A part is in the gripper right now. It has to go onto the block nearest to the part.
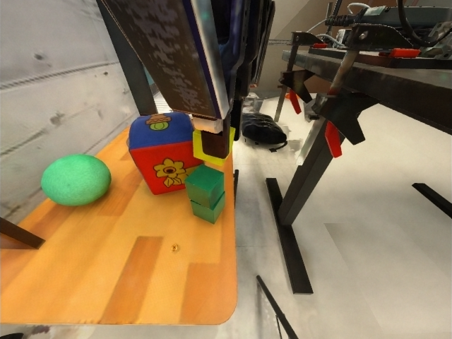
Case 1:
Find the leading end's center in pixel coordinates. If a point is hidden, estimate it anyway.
(213, 153)
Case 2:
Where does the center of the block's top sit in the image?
(204, 176)
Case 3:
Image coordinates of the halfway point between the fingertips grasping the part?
(224, 146)
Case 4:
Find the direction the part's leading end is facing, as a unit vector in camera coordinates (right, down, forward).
[-0.13, 0.72, 0.68]
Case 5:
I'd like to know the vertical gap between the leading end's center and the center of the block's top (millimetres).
17
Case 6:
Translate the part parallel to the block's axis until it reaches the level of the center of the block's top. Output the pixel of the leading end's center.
(214, 166)
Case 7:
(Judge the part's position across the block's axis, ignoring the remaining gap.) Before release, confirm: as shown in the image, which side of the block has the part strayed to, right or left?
Right
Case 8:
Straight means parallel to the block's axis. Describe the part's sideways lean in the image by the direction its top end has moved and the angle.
Right, 6.2°
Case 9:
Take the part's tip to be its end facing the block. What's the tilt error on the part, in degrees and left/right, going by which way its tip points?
6.2° left
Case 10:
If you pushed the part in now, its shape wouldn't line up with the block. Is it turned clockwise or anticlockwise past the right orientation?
It's turned anticlockwise past it.
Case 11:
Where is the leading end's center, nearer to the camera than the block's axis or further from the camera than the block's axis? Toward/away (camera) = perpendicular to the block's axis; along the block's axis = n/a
Further
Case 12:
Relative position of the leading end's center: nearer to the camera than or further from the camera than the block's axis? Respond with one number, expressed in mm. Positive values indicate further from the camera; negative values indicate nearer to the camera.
+13
